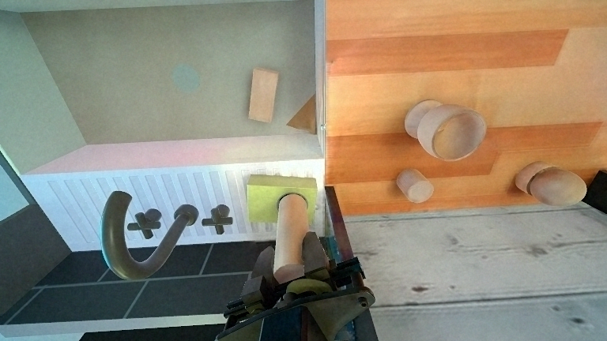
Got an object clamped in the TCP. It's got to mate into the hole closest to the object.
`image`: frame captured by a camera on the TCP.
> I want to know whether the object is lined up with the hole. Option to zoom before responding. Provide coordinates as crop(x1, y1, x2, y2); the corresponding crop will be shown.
crop(240, 180, 380, 320)
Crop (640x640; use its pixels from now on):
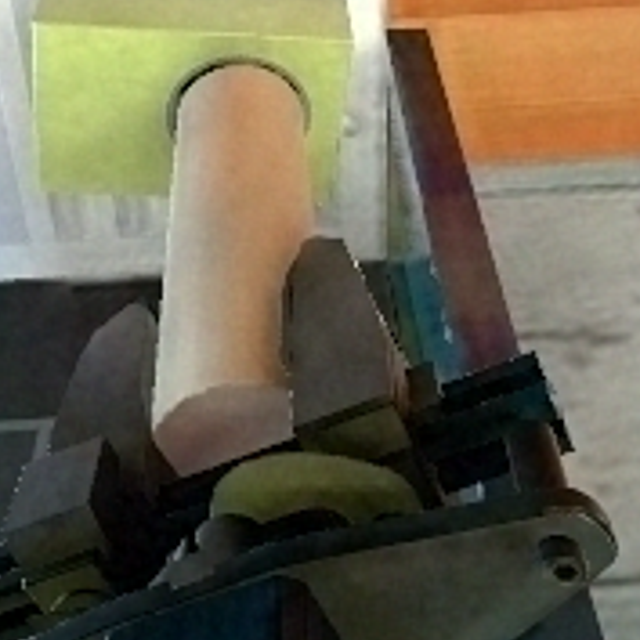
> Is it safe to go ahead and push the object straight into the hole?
Not yet. Shift the object 6.6 mm further from the camera. Then slide it straight in.
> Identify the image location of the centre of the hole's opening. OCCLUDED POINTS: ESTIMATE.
(238, 116)
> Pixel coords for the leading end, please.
(240, 118)
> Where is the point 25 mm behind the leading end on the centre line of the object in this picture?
(241, 187)
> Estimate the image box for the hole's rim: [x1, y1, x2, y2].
[171, 60, 305, 169]
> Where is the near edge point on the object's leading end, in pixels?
(240, 65)
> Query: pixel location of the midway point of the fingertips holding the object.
(250, 316)
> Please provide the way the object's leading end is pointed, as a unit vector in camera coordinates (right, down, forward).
[-0.05, -0.45, 0.89]
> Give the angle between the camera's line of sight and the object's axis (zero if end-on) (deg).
35 deg
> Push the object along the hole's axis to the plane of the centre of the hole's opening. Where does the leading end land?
(240, 94)
